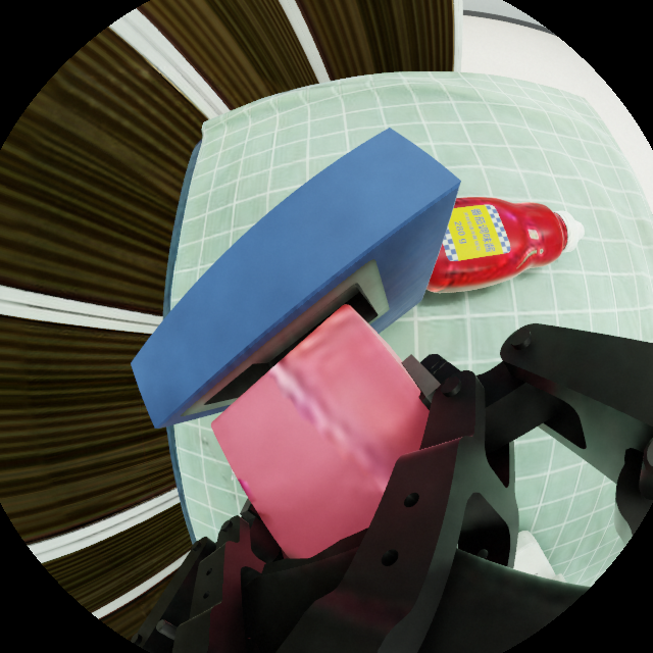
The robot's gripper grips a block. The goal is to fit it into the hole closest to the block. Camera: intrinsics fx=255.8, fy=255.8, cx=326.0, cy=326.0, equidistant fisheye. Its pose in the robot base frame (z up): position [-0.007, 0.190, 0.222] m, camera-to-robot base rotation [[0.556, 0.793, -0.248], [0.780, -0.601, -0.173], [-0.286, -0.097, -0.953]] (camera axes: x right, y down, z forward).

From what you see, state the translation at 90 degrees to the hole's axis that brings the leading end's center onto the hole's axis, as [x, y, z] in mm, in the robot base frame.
[0.0, 5.3, 2.2]
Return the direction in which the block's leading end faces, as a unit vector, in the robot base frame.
[-0.98, -0.07, -0.18]
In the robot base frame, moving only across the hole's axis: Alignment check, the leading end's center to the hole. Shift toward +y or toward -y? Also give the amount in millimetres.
+y, 5.3 mm
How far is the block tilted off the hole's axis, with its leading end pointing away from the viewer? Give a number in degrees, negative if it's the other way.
11
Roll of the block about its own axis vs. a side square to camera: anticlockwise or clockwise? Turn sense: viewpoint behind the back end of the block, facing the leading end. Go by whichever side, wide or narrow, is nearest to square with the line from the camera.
Anticlockwise
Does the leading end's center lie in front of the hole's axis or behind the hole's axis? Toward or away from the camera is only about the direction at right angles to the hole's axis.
Behind
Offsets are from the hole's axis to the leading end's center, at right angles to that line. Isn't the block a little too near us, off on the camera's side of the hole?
No
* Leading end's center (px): (310, 377)
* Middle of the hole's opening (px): (306, 353)
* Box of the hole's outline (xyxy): [201, 281, 378, 405]
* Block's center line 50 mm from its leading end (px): (375, 469)
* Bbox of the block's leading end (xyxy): [207, 300, 385, 423]
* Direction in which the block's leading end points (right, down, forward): [-0.55, -0.72, 0.42]
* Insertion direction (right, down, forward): [-0.56, -0.79, 0.25]
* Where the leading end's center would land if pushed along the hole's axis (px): (299, 359)
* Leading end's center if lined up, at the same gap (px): (318, 371)
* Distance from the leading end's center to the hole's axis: 5.7 mm
